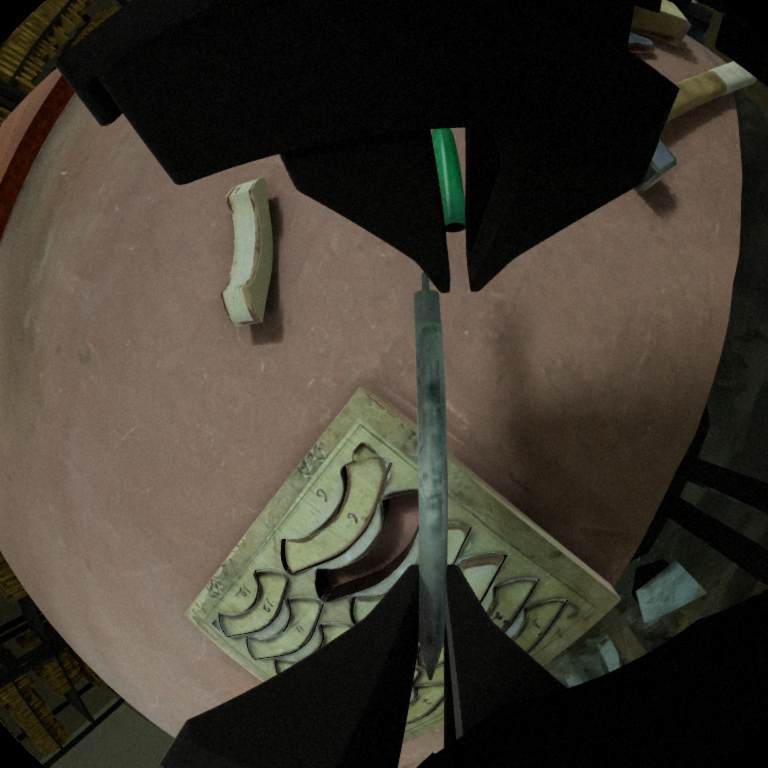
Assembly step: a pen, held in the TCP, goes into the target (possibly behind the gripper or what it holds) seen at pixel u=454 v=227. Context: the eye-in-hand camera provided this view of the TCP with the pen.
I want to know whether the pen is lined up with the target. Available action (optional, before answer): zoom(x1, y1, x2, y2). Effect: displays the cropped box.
zoom(220, 100, 520, 400)
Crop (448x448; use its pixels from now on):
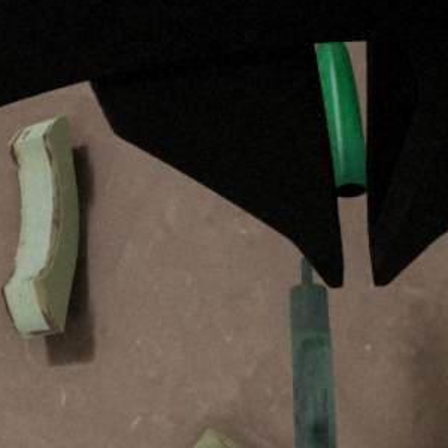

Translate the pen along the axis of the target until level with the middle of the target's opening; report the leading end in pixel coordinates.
(298, 160)

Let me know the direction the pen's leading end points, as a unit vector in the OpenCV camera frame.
[-0.02, -0.99, 0.16]

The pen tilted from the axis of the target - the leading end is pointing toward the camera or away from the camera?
away

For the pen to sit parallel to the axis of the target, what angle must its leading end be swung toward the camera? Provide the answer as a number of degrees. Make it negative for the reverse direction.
10.6

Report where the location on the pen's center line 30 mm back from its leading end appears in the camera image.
(313, 412)

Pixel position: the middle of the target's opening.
(349, 190)

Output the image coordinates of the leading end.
(305, 257)

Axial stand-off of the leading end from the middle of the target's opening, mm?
21.0 mm

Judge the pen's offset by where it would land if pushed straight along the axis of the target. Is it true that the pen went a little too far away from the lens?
No
